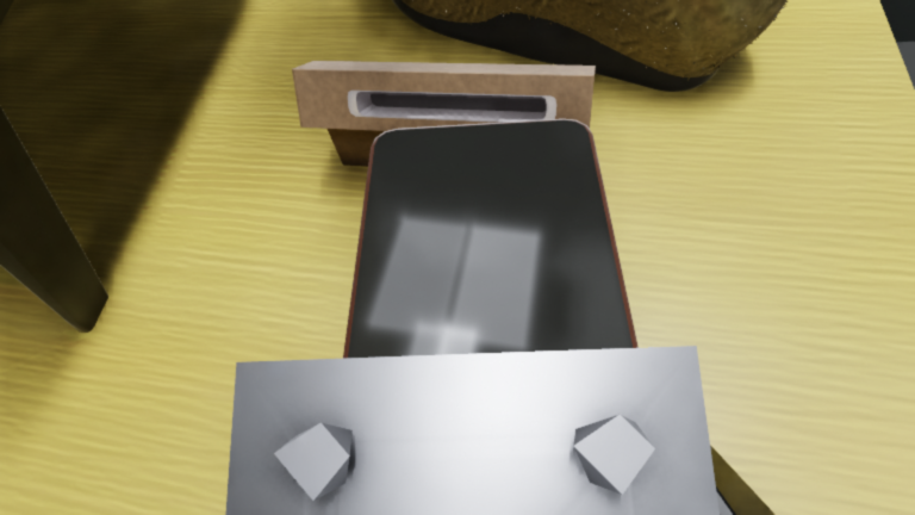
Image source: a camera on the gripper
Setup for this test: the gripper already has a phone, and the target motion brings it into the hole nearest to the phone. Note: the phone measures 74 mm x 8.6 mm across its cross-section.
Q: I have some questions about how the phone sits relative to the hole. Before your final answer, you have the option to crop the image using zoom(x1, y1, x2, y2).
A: zoom(270, 0, 720, 450)
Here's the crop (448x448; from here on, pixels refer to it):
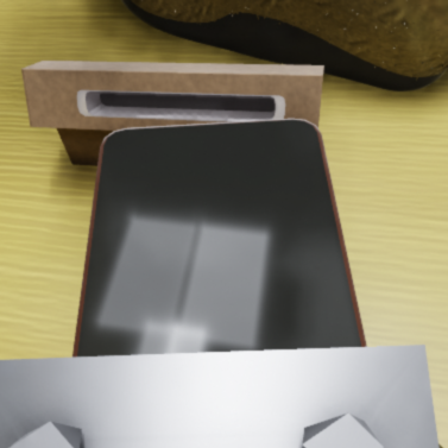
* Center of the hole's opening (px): (177, 106)
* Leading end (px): (209, 130)
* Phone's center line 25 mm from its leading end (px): (211, 183)
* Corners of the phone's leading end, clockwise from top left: (112, 126), (306, 115), (304, 133), (116, 144)
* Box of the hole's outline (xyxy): [84, 91, 275, 122]
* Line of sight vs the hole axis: 19°
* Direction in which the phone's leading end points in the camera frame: [0.00, -0.80, 0.59]
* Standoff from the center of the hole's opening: 23.8 mm
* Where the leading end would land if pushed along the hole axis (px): (221, 113)

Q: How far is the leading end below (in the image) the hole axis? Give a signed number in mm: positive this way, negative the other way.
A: 1.6

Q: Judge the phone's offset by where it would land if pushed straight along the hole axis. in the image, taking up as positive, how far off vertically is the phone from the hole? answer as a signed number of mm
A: -1.6 mm

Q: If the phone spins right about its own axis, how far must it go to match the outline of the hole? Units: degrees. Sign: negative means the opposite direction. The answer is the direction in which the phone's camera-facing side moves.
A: 0

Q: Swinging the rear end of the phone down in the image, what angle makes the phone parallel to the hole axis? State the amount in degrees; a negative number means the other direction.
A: -25

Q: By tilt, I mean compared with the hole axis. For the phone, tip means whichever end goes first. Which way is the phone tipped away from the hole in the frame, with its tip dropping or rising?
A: rising

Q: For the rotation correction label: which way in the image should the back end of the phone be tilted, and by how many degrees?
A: Left, 12°

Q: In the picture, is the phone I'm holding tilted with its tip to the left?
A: Yes
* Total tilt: 28°
